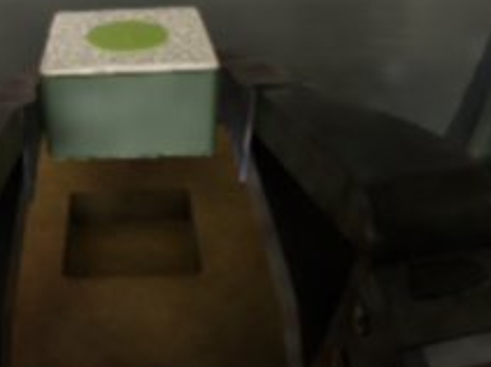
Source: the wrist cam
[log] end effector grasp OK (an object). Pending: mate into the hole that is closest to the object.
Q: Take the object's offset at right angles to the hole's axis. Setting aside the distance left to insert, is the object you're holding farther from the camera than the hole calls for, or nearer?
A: Nearer

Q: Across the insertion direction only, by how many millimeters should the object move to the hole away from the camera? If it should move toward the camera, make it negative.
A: +8.7 mm
